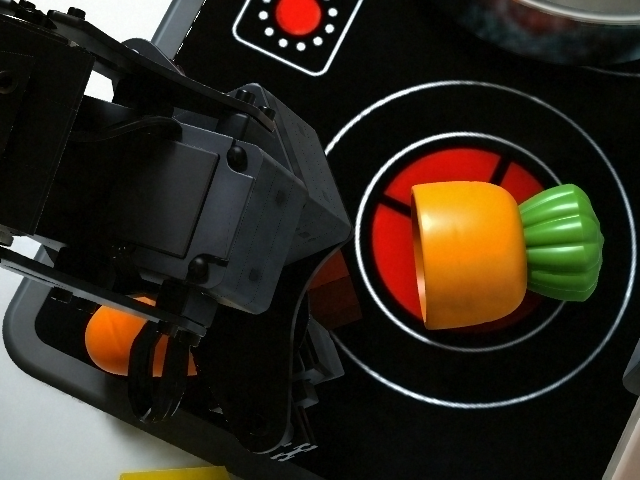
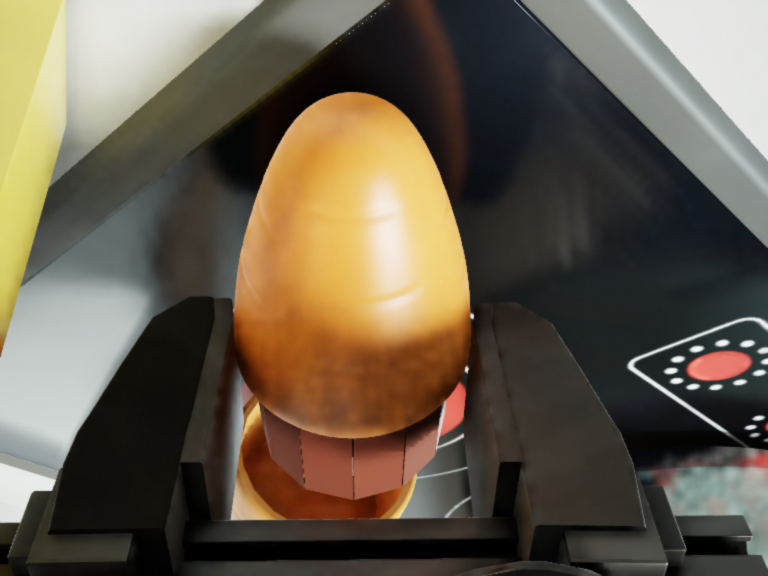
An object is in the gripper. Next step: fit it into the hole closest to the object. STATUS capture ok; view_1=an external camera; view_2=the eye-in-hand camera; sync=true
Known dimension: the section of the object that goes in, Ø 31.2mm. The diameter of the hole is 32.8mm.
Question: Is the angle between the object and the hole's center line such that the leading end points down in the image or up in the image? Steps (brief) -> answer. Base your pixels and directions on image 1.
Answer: Leading end at (341, 260)
50 mm back along its center line: (155, 325)
If it were straight, that would be at (145, 280)
The difference has a component of 46.3 px down in the image
At about 3.94 px/mm, that's 46.3 / 3.94 = 11.8 mm
Its back end leans asin(11.8 / 50) = 14° that way, so its leading end points up in the image
=> Up
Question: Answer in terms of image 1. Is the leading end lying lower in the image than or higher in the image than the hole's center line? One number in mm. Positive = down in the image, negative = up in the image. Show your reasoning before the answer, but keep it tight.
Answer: Leading end at (341, 260), hole at (418, 258)
Gap along the axis ≈ 20.0 mm
Pushed straight in, it lands at (419, 252)
Its miss has a component of 5.3 px up in the image
Scale that way ≈ 3.91 px/mm
Offset = 5.3 / 3.91 = 1.4 mm
=> -1.4
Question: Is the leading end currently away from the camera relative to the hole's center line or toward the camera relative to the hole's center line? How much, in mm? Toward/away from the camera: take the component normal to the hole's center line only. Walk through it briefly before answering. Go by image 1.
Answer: Image 1: leading end at (341, 260), hole at (418, 258)
Image 2: leading end at (353, 416), hole at (326, 450)
Let g be the gap along the axis, d the offset away from image 1's camera, and s the offset downward in image 1
s ≈ -1.4 mm
In image 1 it looks 19.7 mm out along the axis: 1.0 g + 0.05 d = 19.7
In image 2 it looks 7.2 mm out along the axis: 0.51 g + 0.85 d - 0.08 s = 7.2
Solving: g = 19.9 mm, d = -3.6 mm
=> Toward, 3.6 mm
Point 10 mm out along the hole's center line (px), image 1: (380, 261)
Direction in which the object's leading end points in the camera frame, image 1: [0.94, -0.33, 0.06]
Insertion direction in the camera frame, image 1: [0.99, -0.10, 0.01]
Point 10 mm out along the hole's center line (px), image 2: (338, 425)
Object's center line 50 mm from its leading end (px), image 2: (353, 218)
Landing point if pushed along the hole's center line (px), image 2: (328, 469)
